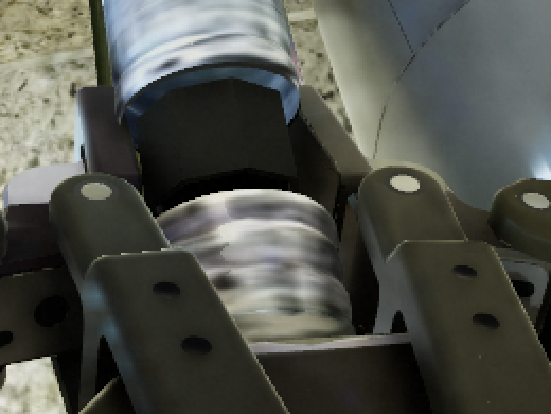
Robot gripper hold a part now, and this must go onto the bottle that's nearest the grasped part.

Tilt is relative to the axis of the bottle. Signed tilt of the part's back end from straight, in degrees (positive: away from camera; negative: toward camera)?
-6.1°
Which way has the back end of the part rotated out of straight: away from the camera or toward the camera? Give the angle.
Toward the camera, 6.1°
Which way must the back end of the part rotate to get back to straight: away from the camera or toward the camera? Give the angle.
Away from the camera, 6.1°
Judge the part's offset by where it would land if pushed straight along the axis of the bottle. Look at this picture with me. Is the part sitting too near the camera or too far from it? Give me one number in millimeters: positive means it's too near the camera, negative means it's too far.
+1.7 mm
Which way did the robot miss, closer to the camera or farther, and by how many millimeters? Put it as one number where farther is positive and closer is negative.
-1.7 mm
